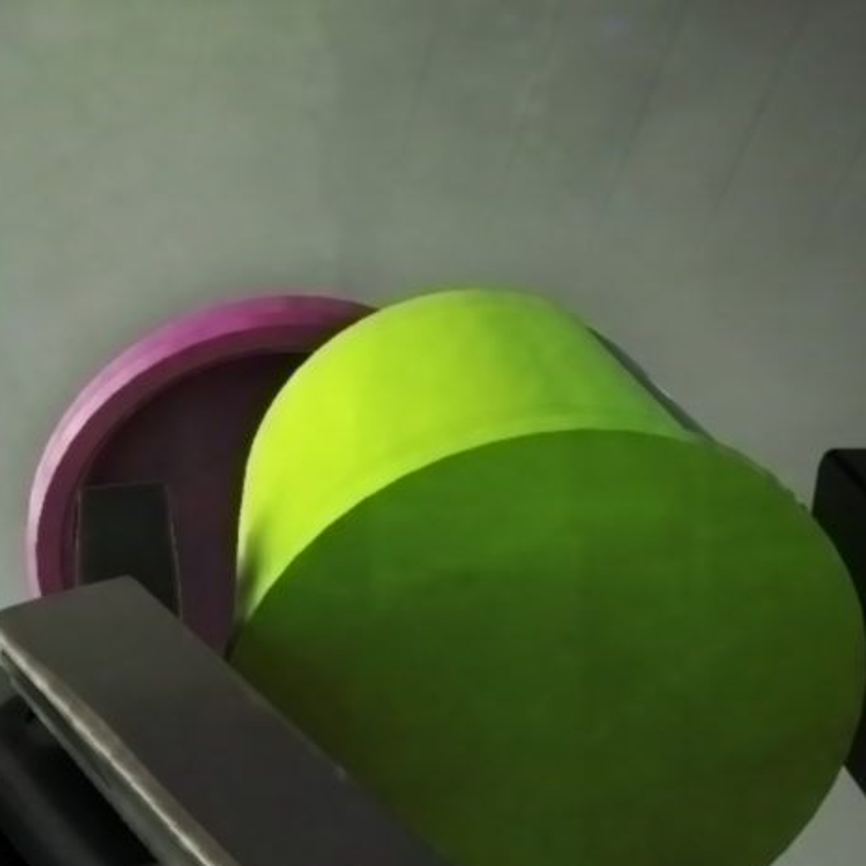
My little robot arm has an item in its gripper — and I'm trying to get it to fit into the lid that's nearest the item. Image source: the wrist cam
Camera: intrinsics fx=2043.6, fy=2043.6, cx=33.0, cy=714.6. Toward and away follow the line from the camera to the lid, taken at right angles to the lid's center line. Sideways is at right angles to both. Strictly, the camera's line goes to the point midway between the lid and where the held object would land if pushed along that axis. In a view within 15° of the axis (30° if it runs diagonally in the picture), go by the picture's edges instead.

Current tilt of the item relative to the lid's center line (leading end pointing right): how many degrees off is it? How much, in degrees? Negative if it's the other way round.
-1
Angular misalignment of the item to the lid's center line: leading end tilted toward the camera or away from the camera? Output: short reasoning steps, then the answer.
Leading end at (444, 475)
30 mm back along its center line: (511, 614)
If it were straight, that would be at (510, 625)
The difference has a component of 10.4 px toward the camera
At about 10.9 px/mm, that's 10.4 / 10.9 = 1.0 mm
Its rear end leans asin(1.0 / 30) = 2° that way, so its leading end points away from the camera
Final answer: away
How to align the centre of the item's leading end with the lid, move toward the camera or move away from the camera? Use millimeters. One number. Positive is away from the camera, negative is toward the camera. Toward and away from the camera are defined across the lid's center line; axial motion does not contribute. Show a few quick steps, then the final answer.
Leading end at (444, 475), lid at (270, 541)
Gap along the axis ≈ 16.7 mm
Pushed straight in, it lands at (415, 409)
Its miss has a component of 78.3 px toward the camera
Scale that way ≈ 8.99 px/mm
Offset = 78.3 / 8.99 = 8.7 mm
Final answer: +8.7
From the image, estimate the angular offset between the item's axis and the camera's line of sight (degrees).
24°
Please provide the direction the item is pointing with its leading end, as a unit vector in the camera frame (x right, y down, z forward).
[0.00, -0.47, 0.88]
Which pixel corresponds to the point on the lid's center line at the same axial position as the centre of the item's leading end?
(288, 615)
